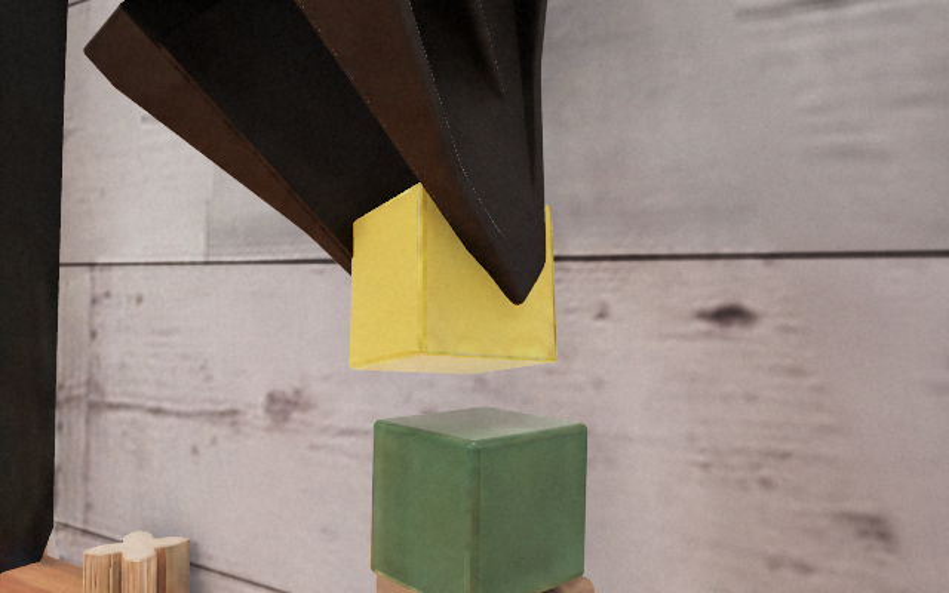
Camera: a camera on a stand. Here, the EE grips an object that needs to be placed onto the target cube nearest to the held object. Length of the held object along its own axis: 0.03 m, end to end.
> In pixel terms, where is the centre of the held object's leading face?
[451, 366]
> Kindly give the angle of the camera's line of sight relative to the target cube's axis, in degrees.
80°
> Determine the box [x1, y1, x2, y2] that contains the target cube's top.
[369, 404, 591, 443]
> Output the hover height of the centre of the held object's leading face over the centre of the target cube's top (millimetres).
10.0 mm
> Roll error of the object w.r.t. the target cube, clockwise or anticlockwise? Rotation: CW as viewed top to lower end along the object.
Clockwise
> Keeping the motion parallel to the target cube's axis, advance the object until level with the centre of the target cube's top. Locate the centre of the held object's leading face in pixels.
[450, 419]
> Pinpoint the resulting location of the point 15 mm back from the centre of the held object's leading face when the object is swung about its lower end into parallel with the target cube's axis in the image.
[452, 285]
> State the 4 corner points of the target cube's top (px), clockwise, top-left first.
[369, 418], [485, 404], [591, 423], [473, 443]
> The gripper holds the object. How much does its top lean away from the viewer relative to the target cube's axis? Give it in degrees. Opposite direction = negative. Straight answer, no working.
11
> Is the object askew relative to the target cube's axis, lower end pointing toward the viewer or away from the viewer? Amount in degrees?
Toward, 11°
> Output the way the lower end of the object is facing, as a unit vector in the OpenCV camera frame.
[0.02, 0.98, -0.19]
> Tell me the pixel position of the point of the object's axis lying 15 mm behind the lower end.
[450, 287]
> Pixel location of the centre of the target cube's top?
[480, 421]
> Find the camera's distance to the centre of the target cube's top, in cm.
13.9 cm
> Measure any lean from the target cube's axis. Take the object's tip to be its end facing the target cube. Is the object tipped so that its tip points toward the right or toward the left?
Its tip points toward the right.
